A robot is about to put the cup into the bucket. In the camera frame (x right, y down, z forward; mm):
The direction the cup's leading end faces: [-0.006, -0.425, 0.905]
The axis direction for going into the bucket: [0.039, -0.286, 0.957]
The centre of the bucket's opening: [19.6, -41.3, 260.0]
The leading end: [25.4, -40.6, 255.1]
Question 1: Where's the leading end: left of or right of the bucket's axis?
Right

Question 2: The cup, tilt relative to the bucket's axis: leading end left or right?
Left

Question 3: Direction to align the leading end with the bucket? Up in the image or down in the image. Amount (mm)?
1 mm down

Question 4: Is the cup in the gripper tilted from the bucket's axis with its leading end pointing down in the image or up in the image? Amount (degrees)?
8.5° up
